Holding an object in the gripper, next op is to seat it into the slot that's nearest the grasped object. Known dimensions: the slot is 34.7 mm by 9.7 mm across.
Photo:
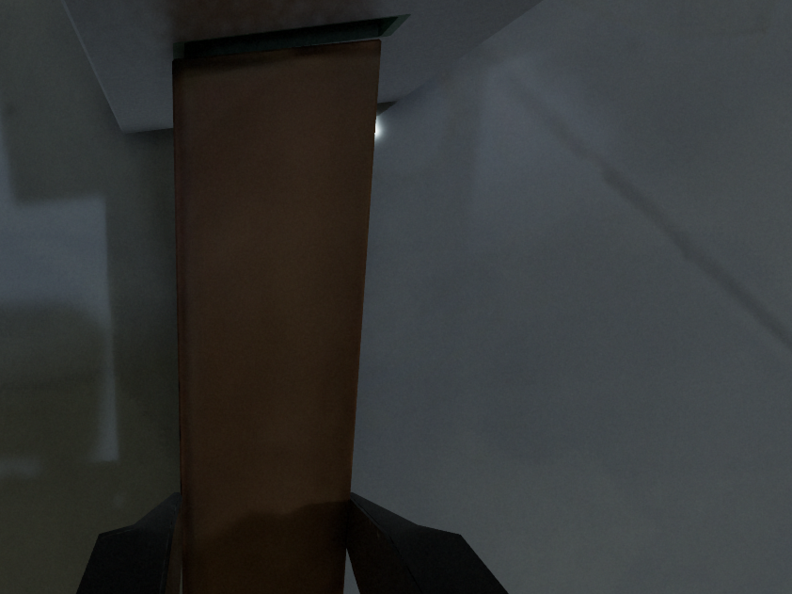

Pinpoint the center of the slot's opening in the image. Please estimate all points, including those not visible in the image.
x=286, y=39

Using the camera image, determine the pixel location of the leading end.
x=275, y=51

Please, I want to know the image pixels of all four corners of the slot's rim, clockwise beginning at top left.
x=184, y=42, x=399, y=16, x=380, y=36, x=183, y=60

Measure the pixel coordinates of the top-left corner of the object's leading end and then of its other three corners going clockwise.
x=172, y=49, x=382, y=37, x=374, y=53, x=180, y=63

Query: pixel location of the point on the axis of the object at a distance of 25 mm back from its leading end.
x=271, y=209

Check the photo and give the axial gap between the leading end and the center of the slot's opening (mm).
1.7

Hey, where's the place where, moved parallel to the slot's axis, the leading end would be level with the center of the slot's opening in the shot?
x=274, y=40

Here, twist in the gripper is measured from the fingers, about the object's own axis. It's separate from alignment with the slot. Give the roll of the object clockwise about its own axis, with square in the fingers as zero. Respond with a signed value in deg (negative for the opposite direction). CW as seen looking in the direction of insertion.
-6

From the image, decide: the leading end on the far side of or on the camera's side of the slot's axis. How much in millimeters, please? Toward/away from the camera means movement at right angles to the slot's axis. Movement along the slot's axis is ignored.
0.5 mm to the camera's side

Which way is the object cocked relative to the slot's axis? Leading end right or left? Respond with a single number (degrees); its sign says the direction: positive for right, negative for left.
6

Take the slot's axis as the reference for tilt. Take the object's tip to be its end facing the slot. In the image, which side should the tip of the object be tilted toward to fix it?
Left

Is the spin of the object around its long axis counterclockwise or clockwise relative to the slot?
counterclockwise

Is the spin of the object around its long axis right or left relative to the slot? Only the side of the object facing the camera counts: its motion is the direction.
left

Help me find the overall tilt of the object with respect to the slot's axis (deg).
6
